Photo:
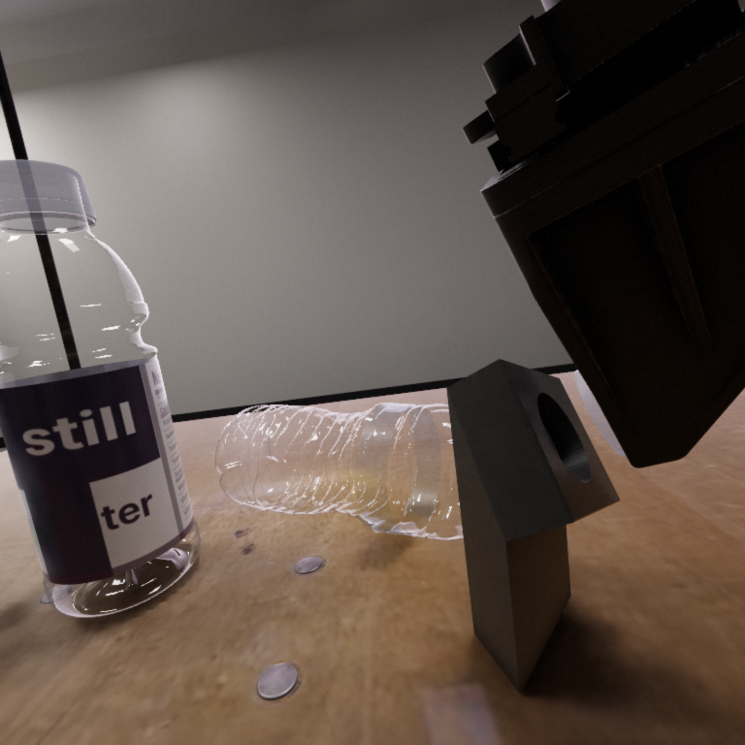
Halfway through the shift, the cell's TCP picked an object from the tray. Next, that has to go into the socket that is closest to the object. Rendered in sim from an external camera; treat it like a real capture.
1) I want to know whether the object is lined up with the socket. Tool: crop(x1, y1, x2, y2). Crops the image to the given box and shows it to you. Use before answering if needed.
crop(500, 320, 710, 530)
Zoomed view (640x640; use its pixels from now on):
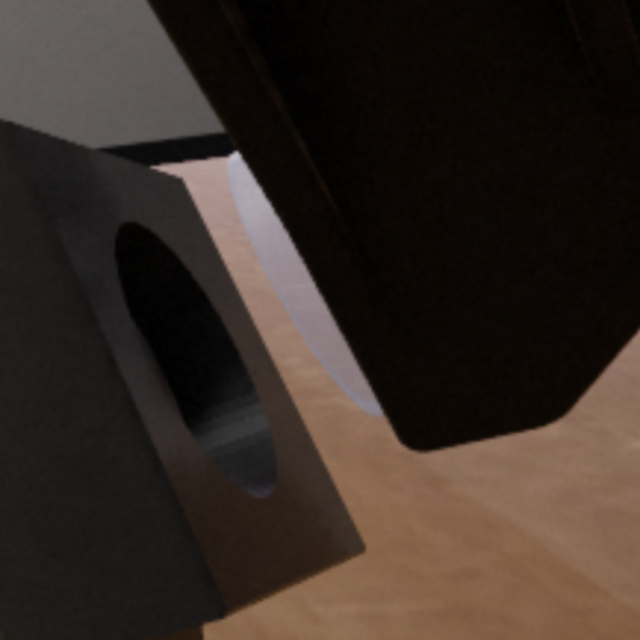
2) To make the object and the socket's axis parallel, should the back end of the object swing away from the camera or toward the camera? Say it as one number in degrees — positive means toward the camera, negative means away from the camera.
-0.5
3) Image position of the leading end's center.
(307, 279)
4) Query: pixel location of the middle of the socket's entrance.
(196, 353)
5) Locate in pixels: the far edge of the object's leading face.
(333, 270)
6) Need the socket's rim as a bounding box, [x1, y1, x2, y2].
[115, 221, 276, 497]
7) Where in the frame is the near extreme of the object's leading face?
(275, 291)
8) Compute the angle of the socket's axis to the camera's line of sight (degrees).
74.4°
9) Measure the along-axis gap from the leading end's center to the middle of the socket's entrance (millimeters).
12.8 mm
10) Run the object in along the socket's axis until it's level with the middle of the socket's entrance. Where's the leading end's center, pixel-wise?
(183, 331)
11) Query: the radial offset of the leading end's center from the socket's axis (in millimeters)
2.6 mm
